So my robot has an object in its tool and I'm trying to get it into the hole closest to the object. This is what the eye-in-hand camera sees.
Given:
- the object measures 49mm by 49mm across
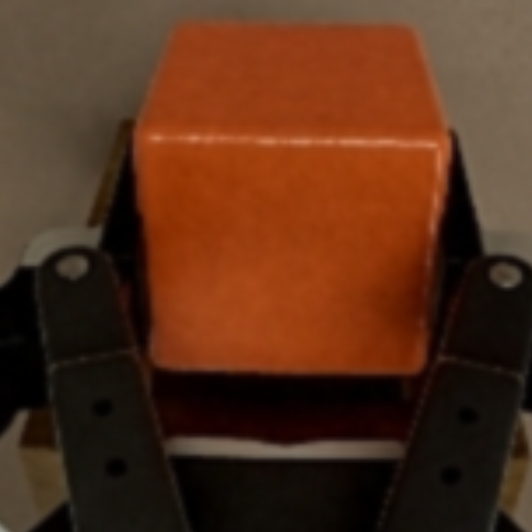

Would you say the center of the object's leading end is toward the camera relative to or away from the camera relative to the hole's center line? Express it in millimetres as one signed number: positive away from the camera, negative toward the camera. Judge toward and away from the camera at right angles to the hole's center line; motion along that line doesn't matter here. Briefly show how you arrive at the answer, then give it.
Leading end at [290, 295], hole at [277, 310]
Gap along the axis ≈ 5.9 mm
Pushed straight in, it lands at [290, 317]
Its miss has a component of 7.2 px toward the camera
Scale that way ≈ 3.28 px/mm
Offset = 7.2 / 3.28 = 2.2 mm
So: -2.2
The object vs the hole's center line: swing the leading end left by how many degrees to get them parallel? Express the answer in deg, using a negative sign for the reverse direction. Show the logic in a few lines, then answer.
Leading end at [290, 295]
30 mm back along its center line: [292, 164]
If it were straight, that would be at [292, 169]
The difference has a component of 0.0 px left
At about 5.53 px/mm, that's 0.0 / 5.53 = 0.0 mm
Its tail end leans asin(0.0 / 30) = 0° that way
So: 0
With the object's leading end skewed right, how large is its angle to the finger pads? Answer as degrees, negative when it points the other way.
0
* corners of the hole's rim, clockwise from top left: [168, 233], [392, 237], [412, 403], [136, 397]
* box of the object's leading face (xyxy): [152, 226, 423, 379]
